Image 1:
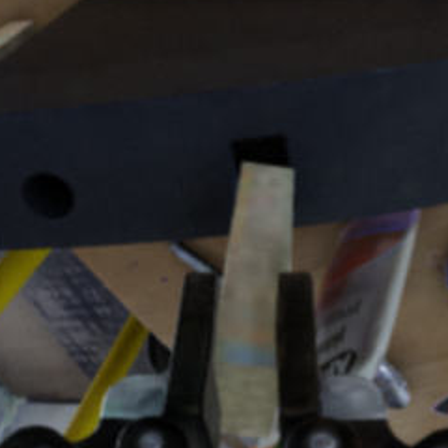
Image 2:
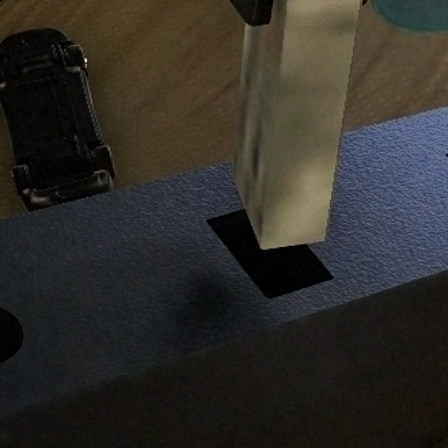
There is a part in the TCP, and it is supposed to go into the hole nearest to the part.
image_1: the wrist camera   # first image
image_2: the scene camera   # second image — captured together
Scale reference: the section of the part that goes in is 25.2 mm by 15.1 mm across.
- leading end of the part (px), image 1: (262, 199)
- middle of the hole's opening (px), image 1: (261, 176)
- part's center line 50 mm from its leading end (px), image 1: (248, 318)
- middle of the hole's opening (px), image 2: (269, 249)
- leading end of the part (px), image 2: (278, 207)
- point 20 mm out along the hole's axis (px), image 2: (283, 182)
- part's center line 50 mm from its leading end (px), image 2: (298, 25)
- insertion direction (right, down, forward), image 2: [-0.23, 0.72, 0.66]
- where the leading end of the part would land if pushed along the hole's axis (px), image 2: (269, 249)
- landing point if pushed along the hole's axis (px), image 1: (261, 176)

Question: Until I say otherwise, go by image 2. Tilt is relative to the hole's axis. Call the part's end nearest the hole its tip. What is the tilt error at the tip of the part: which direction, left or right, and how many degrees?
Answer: Right, 4°

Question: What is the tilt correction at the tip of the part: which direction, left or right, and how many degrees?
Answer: Left, 4°

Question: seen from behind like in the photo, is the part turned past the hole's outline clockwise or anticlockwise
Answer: clockwise

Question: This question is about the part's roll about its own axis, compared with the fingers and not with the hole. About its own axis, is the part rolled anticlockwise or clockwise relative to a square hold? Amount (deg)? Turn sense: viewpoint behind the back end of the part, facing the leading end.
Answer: clockwise, 10°

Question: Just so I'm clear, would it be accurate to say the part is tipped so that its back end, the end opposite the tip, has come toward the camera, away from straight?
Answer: Yes

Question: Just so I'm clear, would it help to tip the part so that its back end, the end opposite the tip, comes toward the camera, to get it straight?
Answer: No
